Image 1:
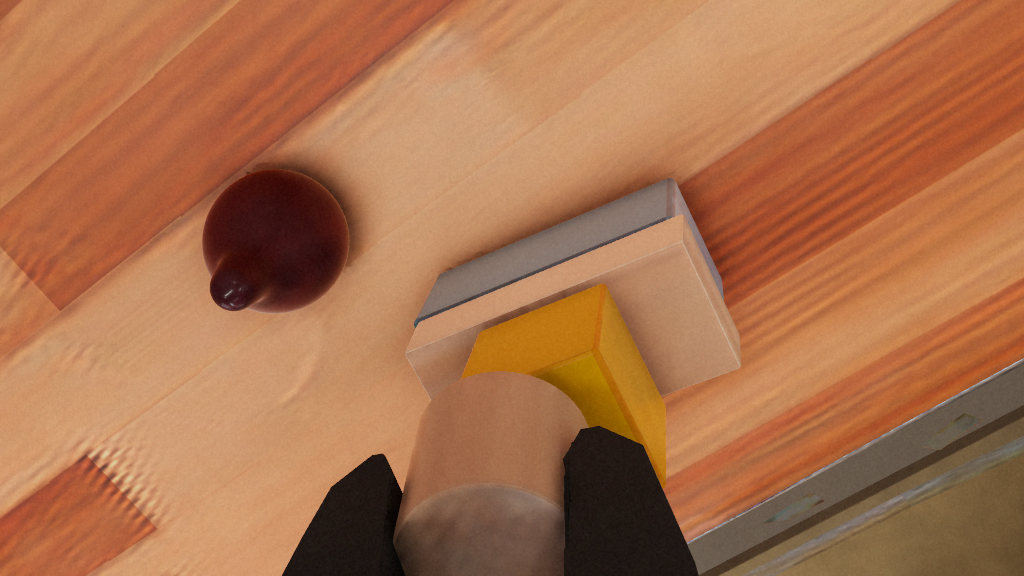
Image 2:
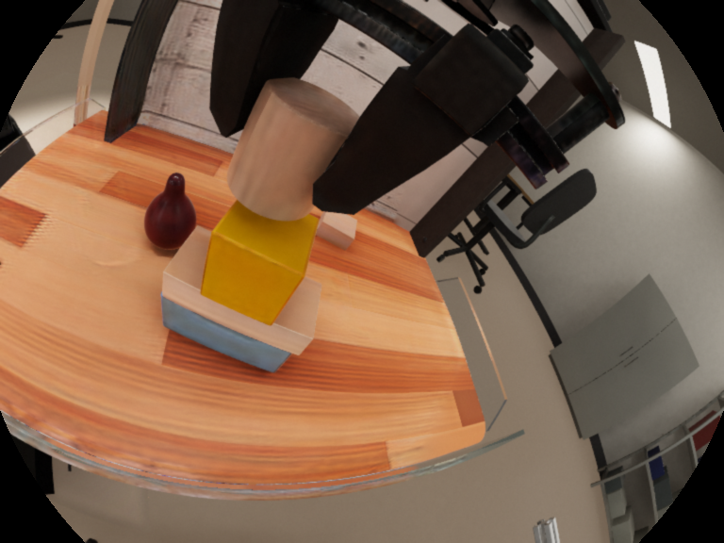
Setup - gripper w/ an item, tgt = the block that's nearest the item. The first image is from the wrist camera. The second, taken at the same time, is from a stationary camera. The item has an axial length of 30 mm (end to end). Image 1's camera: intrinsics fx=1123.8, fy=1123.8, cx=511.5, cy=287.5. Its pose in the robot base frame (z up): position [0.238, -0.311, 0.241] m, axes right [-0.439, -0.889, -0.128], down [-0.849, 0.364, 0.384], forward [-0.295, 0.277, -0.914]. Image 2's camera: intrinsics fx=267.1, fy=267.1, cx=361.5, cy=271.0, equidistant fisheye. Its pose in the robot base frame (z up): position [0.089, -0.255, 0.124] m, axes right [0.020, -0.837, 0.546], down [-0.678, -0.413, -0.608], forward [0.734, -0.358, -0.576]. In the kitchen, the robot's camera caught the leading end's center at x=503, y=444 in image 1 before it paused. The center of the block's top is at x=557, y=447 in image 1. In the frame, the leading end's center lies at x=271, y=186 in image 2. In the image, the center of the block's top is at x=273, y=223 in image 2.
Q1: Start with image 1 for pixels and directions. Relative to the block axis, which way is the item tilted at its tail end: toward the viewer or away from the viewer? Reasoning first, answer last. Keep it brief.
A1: If it were straight, the item would be seen about 32° from end-on
It's seen about 35° from end-on
Its tail end leans 35 - 32 = 3° away from the viewer, so its leading end points toward the viewer
=> away

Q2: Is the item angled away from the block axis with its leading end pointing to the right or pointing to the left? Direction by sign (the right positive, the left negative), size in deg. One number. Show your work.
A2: Leading end at x=503, y=444
30 mm back along its center line: x=492, y=567
If it were straight, that would be at x=475, y=553
The difference has a component of 19.2 px to the right
At about 7.05 px/mm, that's 19.2 / 7.05 = 2.7 mm
Its tail end leans asin(2.7 / 30) = 5° that way, so its leading end points to the left
=> -5

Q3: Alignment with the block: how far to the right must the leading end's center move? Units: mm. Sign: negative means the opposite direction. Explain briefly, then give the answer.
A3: Leading end at x=503, y=444, block at x=557, y=447
Gap along the axis ≈ 7.0 mm
Pushed straight on, it lands at x=509, y=423
Its miss has a component of 52.4 px to the left
Scale that way ≈ 5.82 px/mm
Offset = 52.4 / 5.82 = 9.0 mm
=> 9.0

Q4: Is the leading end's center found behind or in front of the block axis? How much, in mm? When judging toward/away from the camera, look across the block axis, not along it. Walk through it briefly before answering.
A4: Image 1: leading end at x=503, y=444, block at x=557, y=447
Image 2: leading end at x=271, y=186, block at x=273, y=223
Let g be the gap along the axis, d the offset away from image 1's camera, and s the offset to the right in image 1
s ≈ -9.0 mm
In image 1 it looks 1.2 mm out along the axis: 0.52 g + 0.85 d + 0.04 s = 1.2
In image 2 it looks 10.1 mm out along the axis: 0.8 g - 0.48 d - 0.37 s = 10.1
Solving: g = 7.0 mm, d = -2.4 mm
=> in front, 2.4 mm

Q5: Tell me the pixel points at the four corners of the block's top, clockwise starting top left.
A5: x=446, y=404, x=597, y=347, x=668, y=489, x=521, y=539

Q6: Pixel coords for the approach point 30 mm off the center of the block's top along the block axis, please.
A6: x=539, y=551

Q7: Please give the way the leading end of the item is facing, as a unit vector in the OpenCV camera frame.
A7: [0.05, -0.46, 0.89]

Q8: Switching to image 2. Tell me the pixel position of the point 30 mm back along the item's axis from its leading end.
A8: x=320, y=102

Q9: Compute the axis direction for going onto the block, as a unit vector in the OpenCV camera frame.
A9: [-0.55, 0.61, 0.58]

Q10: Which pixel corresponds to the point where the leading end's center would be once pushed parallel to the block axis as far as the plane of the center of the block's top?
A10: x=263, y=203
